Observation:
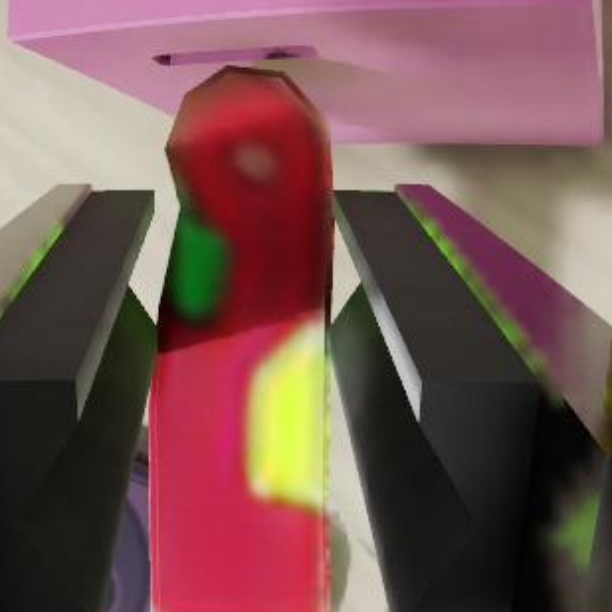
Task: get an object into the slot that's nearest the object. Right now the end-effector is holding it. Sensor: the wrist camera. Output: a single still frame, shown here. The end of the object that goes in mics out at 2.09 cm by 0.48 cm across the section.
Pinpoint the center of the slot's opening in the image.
(234, 55)

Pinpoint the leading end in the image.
(249, 66)

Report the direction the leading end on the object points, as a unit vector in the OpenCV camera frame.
[0.00, -0.96, -0.27]

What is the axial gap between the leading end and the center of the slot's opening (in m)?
0.0025 m

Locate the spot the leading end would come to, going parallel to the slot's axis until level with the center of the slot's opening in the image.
(249, 47)

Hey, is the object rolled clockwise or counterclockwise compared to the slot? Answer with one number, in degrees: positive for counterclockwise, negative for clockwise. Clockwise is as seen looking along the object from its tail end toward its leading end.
-18.3

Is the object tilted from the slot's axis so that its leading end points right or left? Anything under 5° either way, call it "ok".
ok

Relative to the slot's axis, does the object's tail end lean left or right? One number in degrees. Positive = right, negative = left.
0.9

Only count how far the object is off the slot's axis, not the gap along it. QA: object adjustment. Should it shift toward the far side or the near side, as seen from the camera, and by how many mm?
Far side, 4.2 mm

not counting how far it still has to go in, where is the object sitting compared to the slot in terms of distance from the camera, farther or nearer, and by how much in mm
nearer, 4.2 mm

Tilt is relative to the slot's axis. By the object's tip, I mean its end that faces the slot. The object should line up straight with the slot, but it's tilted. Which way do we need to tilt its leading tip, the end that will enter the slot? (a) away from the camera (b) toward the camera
a

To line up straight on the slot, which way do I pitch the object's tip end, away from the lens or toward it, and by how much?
Away from the lens, 6.9°
